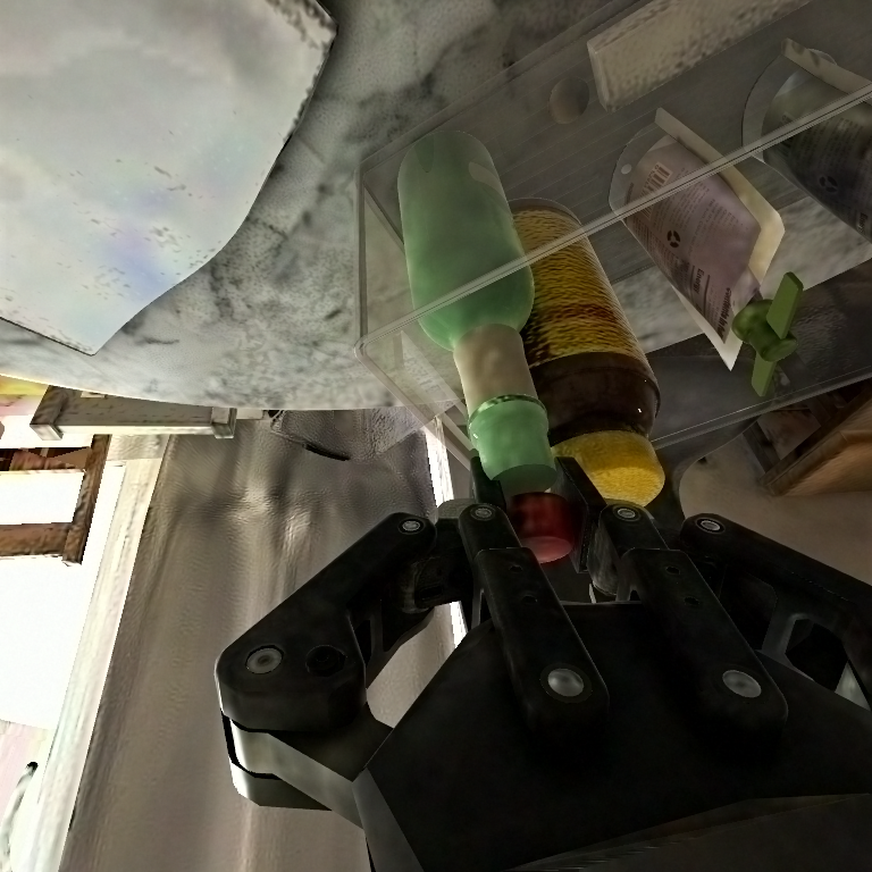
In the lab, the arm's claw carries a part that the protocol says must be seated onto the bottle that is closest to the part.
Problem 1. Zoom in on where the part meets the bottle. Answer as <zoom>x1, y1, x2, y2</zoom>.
<zoom>470, 440, 590, 560</zoom>
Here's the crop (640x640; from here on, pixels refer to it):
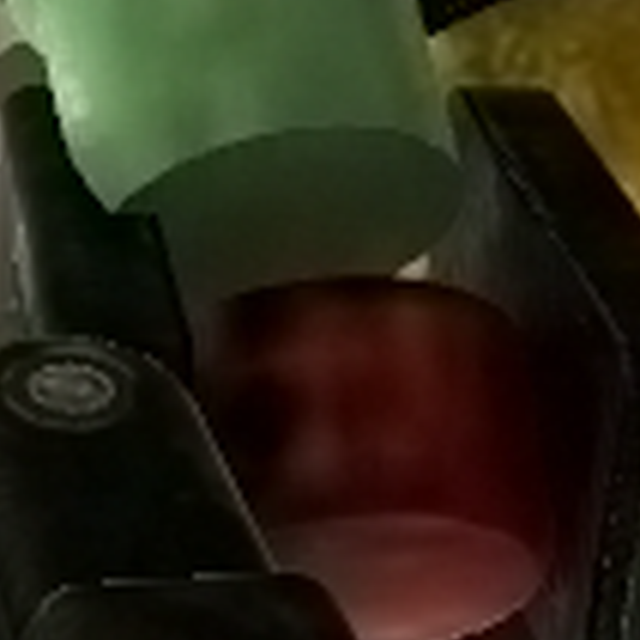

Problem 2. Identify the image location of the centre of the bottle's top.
(279, 230)

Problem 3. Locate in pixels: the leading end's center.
(314, 372)

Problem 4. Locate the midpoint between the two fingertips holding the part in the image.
(259, 216)

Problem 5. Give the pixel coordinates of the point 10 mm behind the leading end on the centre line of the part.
(338, 535)

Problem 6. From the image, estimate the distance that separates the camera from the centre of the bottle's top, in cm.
15.5 cm

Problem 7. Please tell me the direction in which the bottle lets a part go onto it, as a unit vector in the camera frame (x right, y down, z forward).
[-0.12, -0.81, 0.58]

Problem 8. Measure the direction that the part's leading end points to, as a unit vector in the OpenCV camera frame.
[-0.03, -0.82, 0.58]

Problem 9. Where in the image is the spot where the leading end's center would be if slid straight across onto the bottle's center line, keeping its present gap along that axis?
(301, 319)

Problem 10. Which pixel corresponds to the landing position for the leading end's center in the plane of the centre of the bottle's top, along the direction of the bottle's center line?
(292, 285)

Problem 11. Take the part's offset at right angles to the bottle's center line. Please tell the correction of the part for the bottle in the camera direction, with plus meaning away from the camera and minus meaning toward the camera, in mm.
-7.0 mm

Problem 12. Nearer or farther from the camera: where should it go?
nearer

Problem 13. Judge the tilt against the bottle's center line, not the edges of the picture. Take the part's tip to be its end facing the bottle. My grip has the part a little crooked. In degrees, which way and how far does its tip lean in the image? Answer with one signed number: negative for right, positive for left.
-5°
